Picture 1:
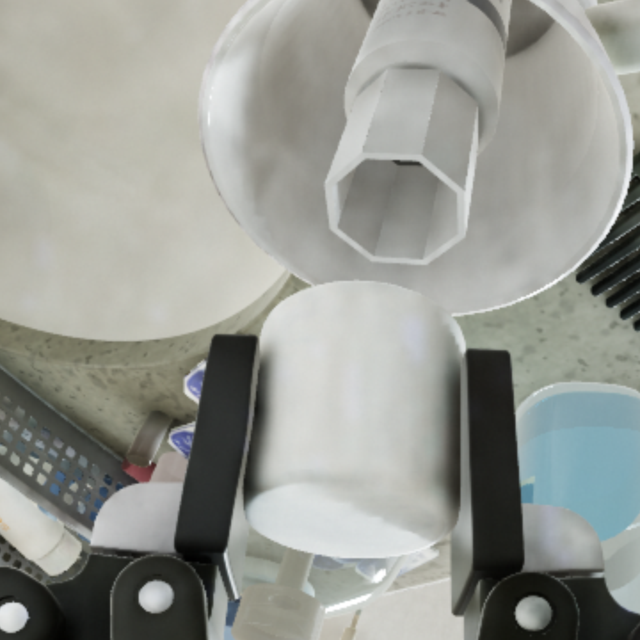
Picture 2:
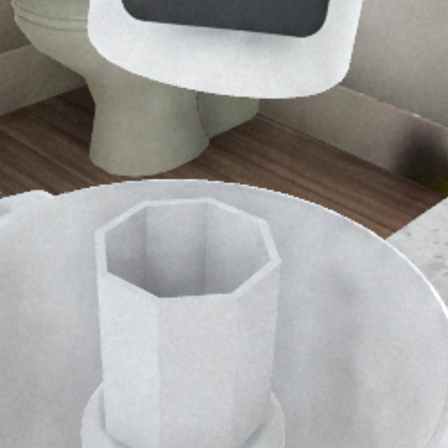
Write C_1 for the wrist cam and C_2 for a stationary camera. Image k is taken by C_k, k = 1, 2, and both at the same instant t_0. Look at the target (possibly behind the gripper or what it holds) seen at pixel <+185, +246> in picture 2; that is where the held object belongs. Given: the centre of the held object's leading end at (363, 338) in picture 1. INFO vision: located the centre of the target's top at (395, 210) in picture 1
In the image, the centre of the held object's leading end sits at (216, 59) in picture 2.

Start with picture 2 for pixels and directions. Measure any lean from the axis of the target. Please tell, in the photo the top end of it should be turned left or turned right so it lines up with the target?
left
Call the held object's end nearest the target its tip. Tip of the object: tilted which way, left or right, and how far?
7° to the left
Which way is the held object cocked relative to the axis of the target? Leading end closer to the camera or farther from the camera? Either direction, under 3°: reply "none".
closer
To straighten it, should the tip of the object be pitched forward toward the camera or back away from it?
The tip should be pitched back away from the camera.
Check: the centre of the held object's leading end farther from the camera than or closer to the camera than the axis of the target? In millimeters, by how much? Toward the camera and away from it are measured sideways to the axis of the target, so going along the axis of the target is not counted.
0.4 mm closer
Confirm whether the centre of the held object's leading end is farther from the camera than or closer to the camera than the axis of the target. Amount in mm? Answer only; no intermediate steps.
0.4 mm closer
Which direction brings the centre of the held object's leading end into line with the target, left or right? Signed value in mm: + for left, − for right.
3.9
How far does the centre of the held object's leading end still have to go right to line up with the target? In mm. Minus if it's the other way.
-3.9
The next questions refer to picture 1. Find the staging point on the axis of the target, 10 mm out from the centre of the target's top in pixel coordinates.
(386, 244)
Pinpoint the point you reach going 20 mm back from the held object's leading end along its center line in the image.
(355, 440)
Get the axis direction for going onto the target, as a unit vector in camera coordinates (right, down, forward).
[0.20, -0.55, 0.81]
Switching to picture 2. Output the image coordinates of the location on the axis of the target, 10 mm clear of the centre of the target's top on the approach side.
(185, 189)
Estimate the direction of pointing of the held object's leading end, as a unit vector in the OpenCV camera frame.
[-0.15, 0.90, 0.40]
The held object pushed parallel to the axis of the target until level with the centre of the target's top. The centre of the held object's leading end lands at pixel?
(211, 248)
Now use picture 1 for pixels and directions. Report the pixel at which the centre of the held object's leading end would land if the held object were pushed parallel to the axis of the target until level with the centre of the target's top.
(391, 225)
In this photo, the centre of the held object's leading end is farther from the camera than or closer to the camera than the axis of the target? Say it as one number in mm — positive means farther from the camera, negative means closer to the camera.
3.9
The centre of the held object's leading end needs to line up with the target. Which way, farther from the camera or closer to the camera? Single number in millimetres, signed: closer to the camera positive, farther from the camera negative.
3.9
